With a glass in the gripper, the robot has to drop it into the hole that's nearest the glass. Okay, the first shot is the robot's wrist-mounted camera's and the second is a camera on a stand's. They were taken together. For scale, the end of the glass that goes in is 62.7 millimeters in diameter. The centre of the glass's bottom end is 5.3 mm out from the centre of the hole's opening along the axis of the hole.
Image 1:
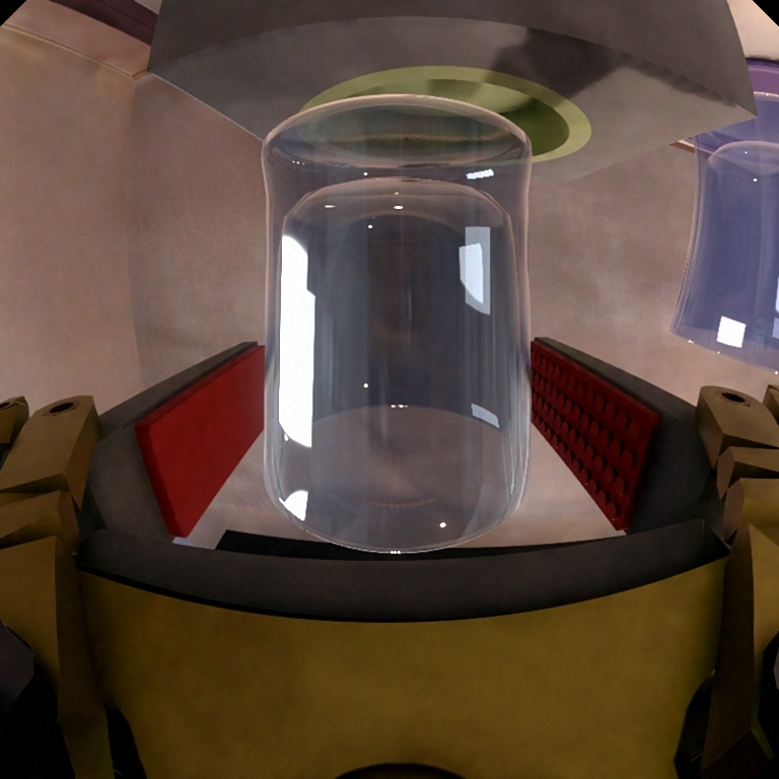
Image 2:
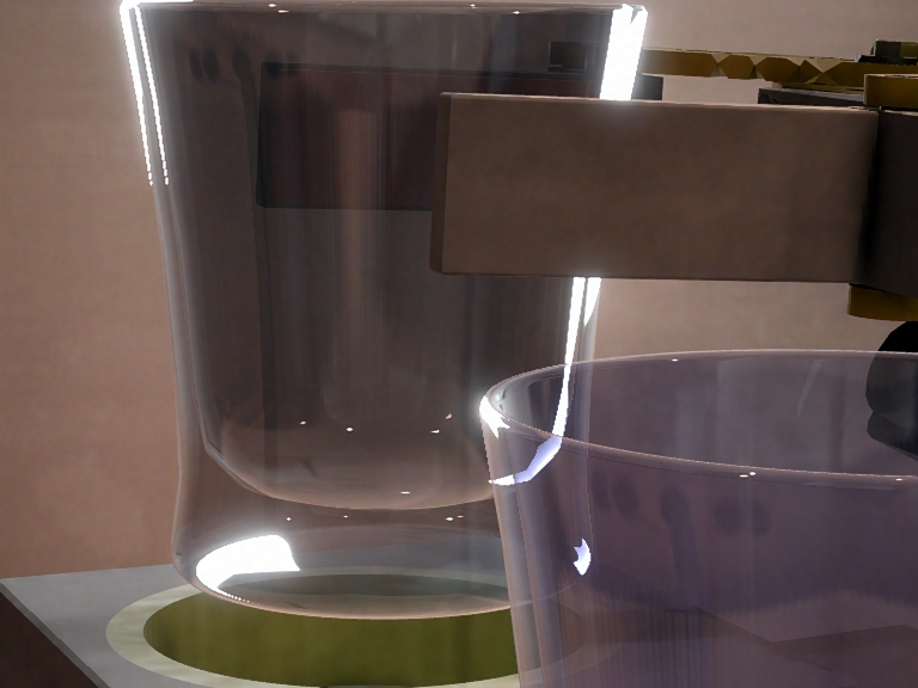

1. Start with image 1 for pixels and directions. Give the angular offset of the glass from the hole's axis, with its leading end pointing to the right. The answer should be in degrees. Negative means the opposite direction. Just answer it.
0

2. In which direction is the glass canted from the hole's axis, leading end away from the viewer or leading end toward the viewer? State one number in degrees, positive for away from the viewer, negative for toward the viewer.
0

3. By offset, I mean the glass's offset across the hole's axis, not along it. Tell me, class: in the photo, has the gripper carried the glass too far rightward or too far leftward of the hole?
It has carried it too far leftward.

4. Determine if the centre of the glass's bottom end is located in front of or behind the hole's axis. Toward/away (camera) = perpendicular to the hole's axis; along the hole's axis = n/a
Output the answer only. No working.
In front

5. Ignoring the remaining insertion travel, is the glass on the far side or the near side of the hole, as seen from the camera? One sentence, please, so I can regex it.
It is on the near side.
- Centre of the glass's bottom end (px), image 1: (397, 142)
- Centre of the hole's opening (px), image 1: (443, 132)
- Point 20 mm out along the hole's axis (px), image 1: (443, 204)
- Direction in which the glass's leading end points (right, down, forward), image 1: [0.00, -0.93, -0.36]
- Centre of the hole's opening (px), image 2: (366, 626)
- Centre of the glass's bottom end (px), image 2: (381, 568)
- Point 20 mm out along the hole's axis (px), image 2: (367, 490)
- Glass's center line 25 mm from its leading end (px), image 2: (383, 404)
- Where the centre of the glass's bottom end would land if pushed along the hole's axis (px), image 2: (381, 603)
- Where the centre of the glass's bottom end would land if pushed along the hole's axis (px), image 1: (397, 123)

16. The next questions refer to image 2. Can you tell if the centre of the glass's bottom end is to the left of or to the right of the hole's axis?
Right

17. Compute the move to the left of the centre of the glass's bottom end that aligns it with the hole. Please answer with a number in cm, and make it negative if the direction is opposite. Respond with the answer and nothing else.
0.22

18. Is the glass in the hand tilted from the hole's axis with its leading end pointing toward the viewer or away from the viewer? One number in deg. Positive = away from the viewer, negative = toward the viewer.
0
